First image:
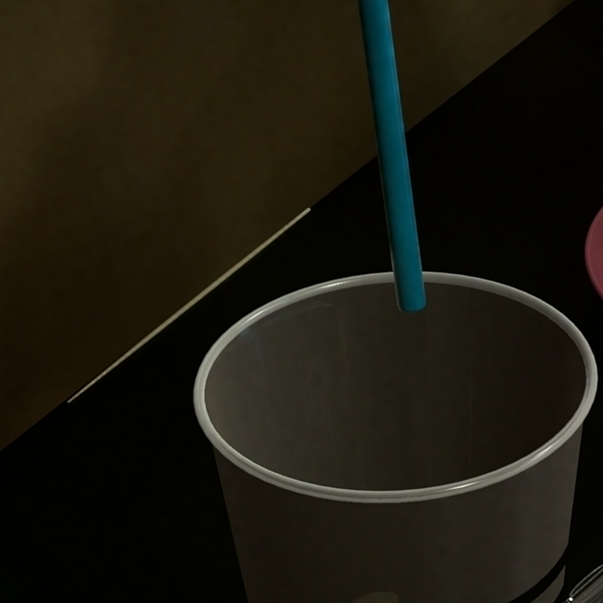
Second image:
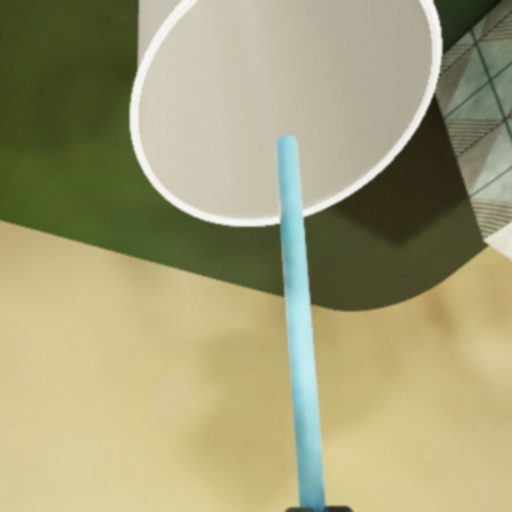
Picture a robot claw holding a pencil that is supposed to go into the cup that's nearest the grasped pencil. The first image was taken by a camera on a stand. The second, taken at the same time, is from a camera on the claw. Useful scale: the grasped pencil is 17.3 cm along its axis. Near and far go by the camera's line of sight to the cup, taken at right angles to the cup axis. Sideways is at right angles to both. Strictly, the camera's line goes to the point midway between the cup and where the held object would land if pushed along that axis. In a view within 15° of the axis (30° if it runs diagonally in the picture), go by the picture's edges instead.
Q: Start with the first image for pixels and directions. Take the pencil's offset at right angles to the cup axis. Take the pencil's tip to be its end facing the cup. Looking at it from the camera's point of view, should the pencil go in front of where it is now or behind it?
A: front
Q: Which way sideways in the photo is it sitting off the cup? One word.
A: right
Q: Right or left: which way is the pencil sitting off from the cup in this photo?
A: right
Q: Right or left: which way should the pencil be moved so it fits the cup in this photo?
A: left
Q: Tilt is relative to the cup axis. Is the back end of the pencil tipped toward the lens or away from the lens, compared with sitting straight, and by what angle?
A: Away from the lens, 6°
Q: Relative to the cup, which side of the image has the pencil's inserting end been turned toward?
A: Right
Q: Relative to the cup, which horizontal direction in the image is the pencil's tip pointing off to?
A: Right
